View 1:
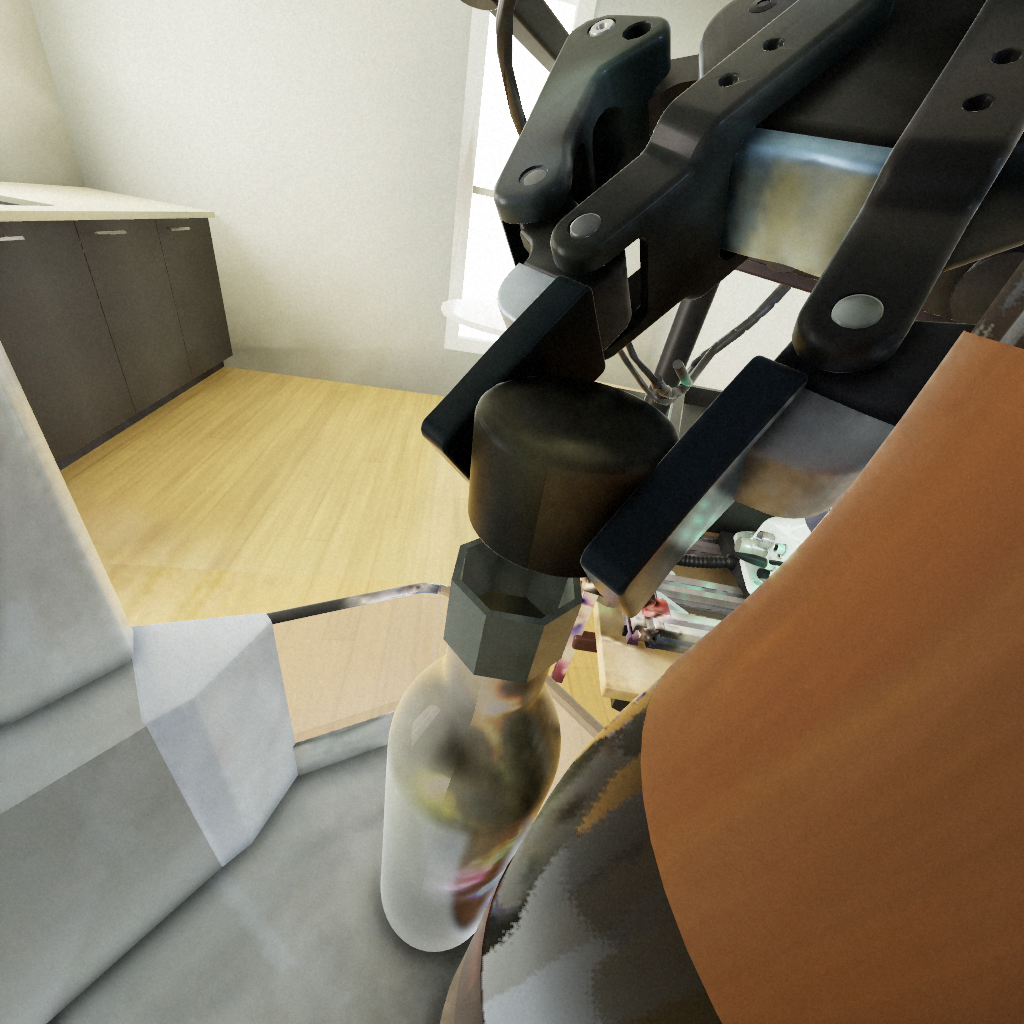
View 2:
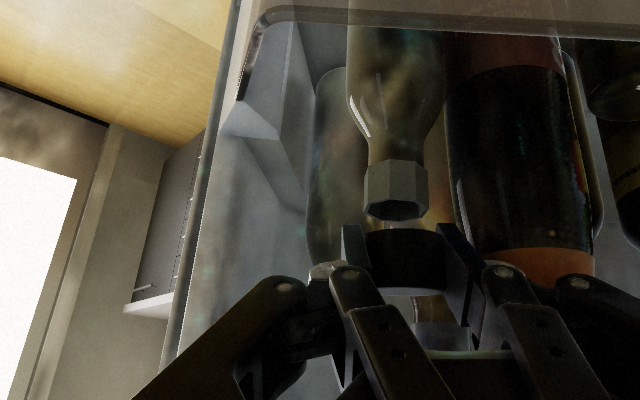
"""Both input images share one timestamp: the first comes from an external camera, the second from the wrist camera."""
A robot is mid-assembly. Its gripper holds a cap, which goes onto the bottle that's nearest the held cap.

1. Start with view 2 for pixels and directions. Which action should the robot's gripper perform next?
Swing the cap's rear end 6° nearer to the camera, pivoting on its leading end. Move the cap 0.2 cm to the left and 0.4 cm further from the camera. Then guide it straight on.
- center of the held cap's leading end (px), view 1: x=555, y=515
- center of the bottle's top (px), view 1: x=517, y=572
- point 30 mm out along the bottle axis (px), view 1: x=555, y=424
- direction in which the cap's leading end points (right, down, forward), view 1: [-0.13, 0.77, 0.63]
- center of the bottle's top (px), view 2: x=395, y=211
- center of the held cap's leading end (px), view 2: x=401, y=237
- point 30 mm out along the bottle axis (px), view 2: x=396, y=287
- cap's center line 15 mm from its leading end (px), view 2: x=402, y=278
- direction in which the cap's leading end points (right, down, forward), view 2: [0.03, -0.95, 0.30]
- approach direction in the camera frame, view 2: [0.06, -0.92, 0.39]
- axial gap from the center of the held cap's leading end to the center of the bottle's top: 1.2 cm
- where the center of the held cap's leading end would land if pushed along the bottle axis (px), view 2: x=401, y=207
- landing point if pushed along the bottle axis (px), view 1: x=540, y=566
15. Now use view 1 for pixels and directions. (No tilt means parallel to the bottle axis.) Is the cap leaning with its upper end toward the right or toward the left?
Its upper end is leaning toward the left.
